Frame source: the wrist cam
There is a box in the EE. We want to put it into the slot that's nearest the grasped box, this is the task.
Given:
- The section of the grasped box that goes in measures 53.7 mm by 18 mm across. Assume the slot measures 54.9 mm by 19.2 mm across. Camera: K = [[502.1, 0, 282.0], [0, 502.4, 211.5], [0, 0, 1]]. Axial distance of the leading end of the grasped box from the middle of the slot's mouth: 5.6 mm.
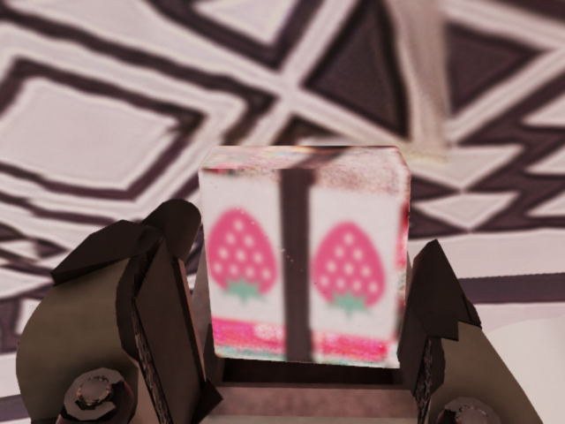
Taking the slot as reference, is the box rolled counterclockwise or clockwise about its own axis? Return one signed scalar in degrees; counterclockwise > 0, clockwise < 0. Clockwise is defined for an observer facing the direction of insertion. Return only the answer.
-2
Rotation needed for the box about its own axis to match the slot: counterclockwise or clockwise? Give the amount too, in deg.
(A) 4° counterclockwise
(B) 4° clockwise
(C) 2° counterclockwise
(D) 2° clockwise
C
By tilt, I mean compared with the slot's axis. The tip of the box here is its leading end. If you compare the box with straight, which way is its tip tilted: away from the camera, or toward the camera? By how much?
Toward the camera, 16 degrees
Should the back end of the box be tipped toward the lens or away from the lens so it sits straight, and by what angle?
Toward the lens, 16°
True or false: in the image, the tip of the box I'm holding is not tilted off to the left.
False
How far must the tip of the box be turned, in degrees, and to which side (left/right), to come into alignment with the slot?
2 degrees, right
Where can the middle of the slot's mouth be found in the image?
(308, 354)
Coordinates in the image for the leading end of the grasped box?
(307, 343)
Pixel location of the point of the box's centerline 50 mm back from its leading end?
(318, 187)
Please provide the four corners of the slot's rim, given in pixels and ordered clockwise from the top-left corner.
(222, 328), (394, 330), (403, 384), (214, 381)
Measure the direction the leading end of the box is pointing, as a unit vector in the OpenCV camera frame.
[-0.03, 0.91, 0.41]
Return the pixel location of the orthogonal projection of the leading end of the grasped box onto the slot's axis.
(308, 343)
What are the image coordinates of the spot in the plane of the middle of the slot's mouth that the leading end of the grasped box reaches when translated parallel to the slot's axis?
(307, 354)
